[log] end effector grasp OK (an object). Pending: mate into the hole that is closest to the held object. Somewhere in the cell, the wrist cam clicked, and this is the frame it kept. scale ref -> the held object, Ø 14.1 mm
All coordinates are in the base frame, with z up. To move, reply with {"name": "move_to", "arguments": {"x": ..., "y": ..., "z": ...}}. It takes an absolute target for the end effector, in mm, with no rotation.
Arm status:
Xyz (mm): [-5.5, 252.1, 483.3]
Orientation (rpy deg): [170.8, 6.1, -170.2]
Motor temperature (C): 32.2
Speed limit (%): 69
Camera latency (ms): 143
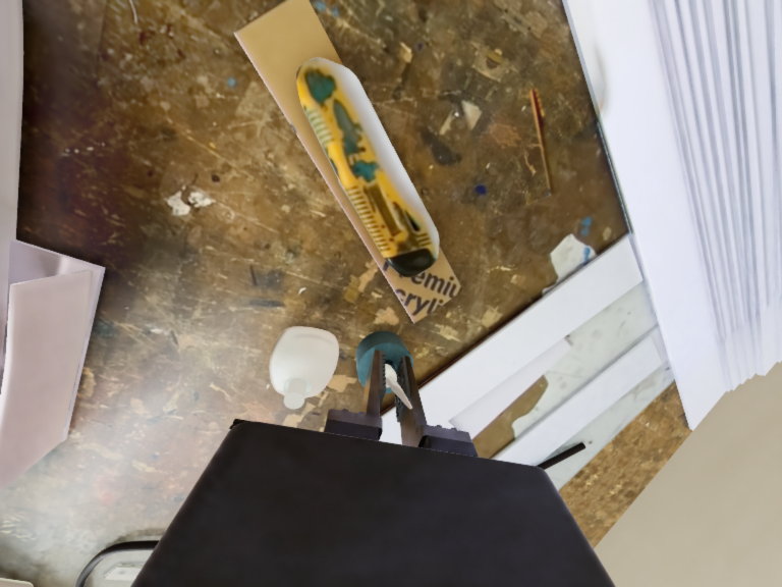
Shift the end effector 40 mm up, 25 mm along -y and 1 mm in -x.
{"name": "move_to", "arguments": {"x": -6.5, "y": 227.1, "z": 523.3}}
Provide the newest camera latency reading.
143 ms
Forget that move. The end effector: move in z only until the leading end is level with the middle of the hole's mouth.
{"name": "move_to", "arguments": {"x": -5.5, "y": 252.1, "z": 477.9}}
